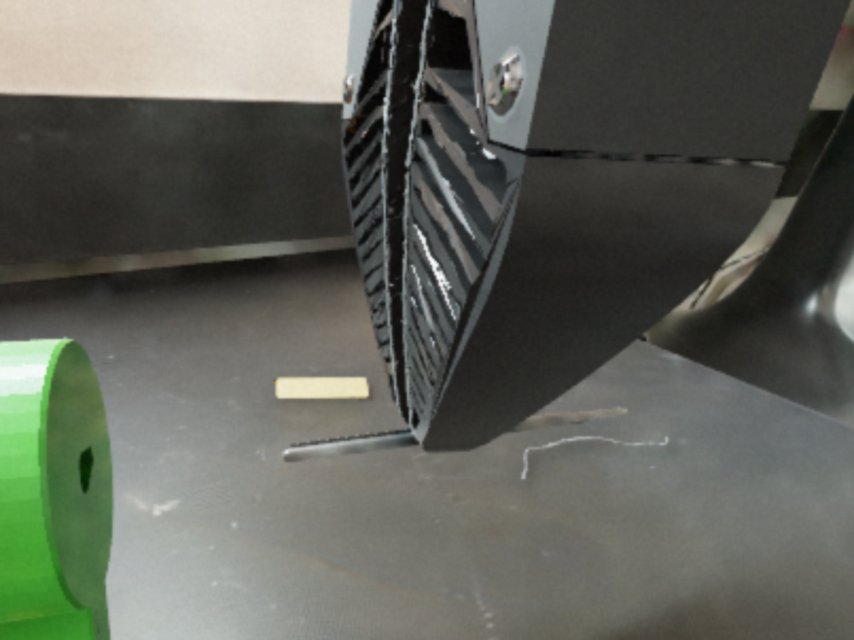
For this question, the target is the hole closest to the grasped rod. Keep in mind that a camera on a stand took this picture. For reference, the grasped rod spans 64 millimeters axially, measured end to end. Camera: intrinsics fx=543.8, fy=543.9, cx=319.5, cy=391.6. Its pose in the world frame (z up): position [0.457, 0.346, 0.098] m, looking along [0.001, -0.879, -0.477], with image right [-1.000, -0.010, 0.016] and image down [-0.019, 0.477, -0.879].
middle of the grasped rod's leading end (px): [282, 453]
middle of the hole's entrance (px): [87, 469]
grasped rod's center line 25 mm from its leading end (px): [424, 435]
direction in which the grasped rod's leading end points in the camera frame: [-0.98, 0.11, -0.17]
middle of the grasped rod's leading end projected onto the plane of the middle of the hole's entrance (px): [106, 472]

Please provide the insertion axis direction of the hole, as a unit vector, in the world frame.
[0.98, 0.21, 0.00]

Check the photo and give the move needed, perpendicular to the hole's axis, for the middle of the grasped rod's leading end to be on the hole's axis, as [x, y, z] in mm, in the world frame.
[-2.1, 9.6, 7.7]

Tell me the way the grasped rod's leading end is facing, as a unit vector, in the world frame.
[0.98, 0.21, -0.03]

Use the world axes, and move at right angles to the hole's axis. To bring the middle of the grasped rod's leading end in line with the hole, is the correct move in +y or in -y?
+y

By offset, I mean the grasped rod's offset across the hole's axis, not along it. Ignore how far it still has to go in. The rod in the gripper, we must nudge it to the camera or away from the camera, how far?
To the camera, 12 mm.

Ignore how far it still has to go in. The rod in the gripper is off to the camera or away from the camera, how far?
Away from the camera, 12 mm.

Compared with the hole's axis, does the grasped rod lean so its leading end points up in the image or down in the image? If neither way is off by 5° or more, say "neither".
neither

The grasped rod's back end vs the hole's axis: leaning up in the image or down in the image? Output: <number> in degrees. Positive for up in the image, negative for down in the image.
+1.4
